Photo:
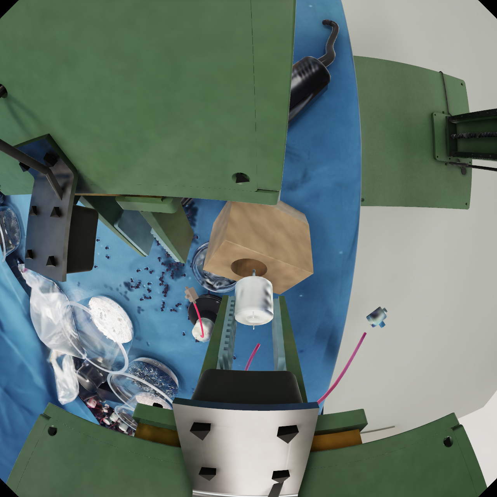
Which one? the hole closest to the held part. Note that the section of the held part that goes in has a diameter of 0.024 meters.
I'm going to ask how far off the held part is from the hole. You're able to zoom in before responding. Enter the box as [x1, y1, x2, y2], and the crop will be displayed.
[120, 200, 340, 420]
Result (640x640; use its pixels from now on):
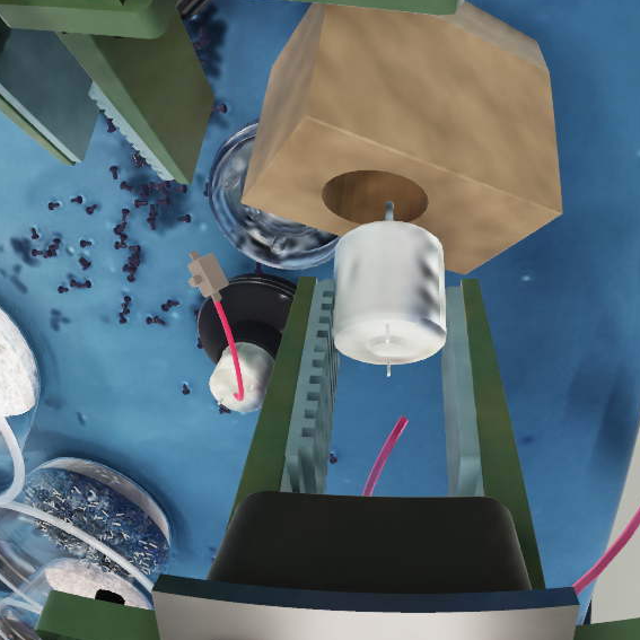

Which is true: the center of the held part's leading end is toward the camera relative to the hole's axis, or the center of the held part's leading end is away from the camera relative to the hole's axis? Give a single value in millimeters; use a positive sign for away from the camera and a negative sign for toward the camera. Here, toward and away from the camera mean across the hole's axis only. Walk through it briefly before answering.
Leading end at (389, 203), hole at (374, 200)
Gap along the axis ≈ 5.5 mm
Pushed straight in, it lands at (391, 183)
Its miss has a component of 17.9 px toward the camera
Scale that way ≈ 2.18 px/mm
Offset = 17.9 / 2.18 = 8.2 mm
Answer: -8.2

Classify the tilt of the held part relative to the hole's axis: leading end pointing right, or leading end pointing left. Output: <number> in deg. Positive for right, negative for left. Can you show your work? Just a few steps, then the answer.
Leading end at (389, 203)
50 mm back along its center line: (387, 407)
If it were straight, that would be at (371, 413)
The difference has a component of 14.7 px right
At about 5.07 px/mm, that's 14.7 / 5.07 = 2.9 mm
Its tail end leans asin(2.9 / 50) = 3° that way, so its leading end points left
Answer: -3

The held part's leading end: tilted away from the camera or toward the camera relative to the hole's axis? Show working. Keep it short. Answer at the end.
If it were straight, the held part would be seen about 59° from end-on
It's seen about 53° from end-on
Its tail end leans 59 - 53 = 6° toward the camera, so its leading end points away from the camera
Answer: Away
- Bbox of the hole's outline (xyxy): [321, 170, 428, 226]
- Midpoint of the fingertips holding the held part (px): (388, 325)
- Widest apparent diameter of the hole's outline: 107 px
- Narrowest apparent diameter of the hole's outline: 56 px
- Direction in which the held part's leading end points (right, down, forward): [0.02, -0.74, 0.67]
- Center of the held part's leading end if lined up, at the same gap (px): (372, 219)
